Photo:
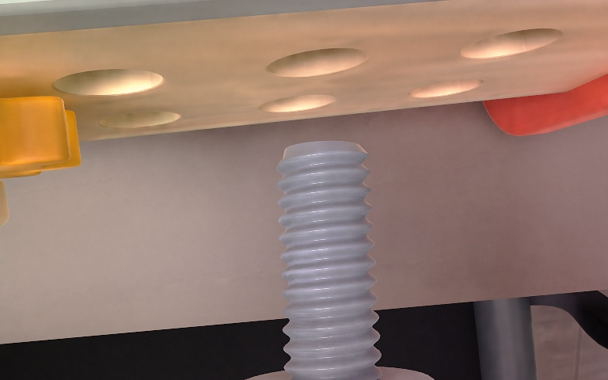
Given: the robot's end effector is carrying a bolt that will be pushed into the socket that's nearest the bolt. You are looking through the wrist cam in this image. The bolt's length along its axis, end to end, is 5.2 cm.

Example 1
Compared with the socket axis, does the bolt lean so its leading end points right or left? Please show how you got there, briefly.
Leading end at (324, 148)
30 mm back along its center line: (333, 327)
If it were straight, that would be at (347, 325)
The difference has a component of 13.7 px left
At about 6.04 px/mm, that's 13.7 / 6.04 = 2.3 mm
Its back end leans asin(2.3 / 30) = 4° that way, so its leading end points right
Final answer: Right
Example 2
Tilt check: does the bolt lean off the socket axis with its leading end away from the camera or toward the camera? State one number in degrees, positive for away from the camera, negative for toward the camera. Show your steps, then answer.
If it were straight, the bolt would be seen about 83° from end-on
It's seen about 79° from end-on
Its back end leans 83 - 79 = 4° toward the camera, so its leading end points away from the camera
Final answer: 4
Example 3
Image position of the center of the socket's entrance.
(317, 63)
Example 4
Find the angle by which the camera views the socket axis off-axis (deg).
76°
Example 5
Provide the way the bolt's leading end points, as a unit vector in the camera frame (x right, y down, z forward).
[-0.04, -0.99, 0.13]
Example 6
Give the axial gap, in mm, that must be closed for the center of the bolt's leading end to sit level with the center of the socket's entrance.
14.7 mm
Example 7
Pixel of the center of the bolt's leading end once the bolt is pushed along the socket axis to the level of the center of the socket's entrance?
(314, 63)
